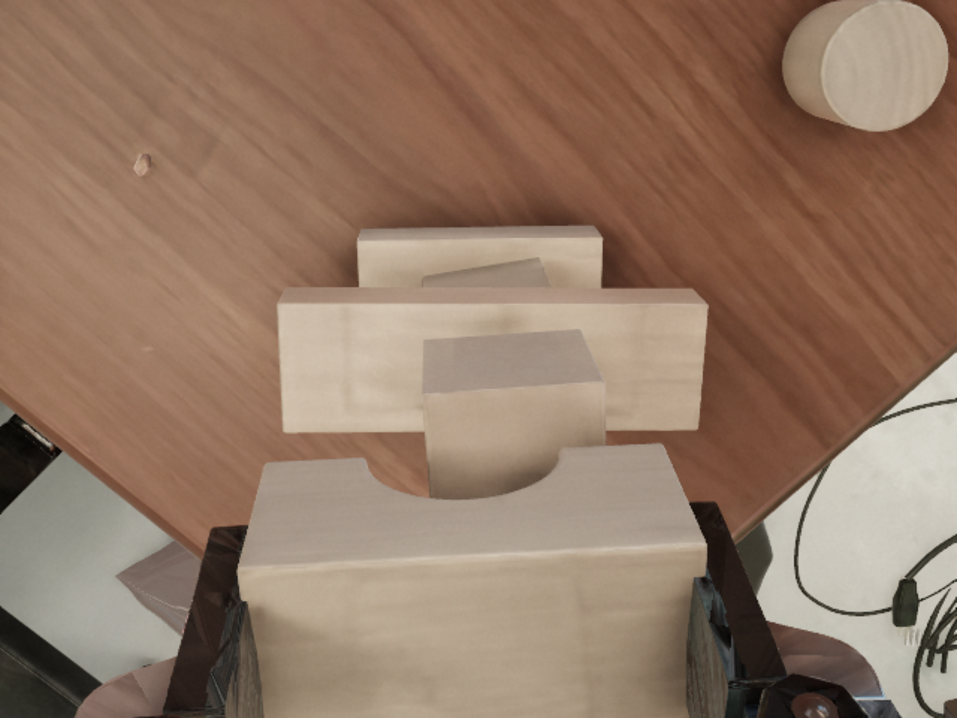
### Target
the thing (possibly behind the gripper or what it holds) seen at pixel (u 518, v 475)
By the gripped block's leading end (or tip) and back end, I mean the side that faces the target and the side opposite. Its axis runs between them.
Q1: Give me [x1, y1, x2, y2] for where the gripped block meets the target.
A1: [280, 148, 850, 718]
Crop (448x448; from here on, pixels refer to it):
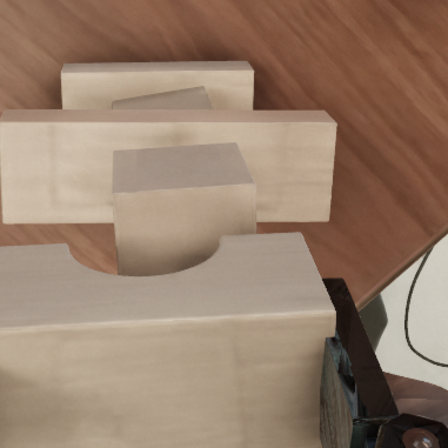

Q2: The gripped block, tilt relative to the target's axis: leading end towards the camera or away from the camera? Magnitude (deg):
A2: 6° towards

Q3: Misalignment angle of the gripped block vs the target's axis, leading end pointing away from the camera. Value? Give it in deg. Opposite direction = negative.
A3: -6

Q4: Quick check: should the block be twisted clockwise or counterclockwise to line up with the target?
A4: counterclockwise

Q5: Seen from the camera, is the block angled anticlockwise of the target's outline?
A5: No

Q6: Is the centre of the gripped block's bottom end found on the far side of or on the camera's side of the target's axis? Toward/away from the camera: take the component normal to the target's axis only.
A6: Far side

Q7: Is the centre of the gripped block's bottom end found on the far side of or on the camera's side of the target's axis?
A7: Far side

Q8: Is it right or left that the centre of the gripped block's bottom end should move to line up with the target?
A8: Right

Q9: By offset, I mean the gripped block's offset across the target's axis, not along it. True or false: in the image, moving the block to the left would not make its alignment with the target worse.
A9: False
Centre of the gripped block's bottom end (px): (147, 301)
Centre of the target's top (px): (187, 257)
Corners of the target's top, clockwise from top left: (109, 192), (257, 182), (260, 318), (121, 328)
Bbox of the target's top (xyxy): [109, 182, 260, 328]
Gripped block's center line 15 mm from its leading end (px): (151, 346)
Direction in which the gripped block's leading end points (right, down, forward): [-0.05, -0.41, 0.91]
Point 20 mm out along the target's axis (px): (195, 302)
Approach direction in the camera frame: [-0.04, -0.31, 0.95]
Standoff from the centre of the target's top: 6 mm
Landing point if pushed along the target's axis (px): (146, 289)
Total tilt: 6°
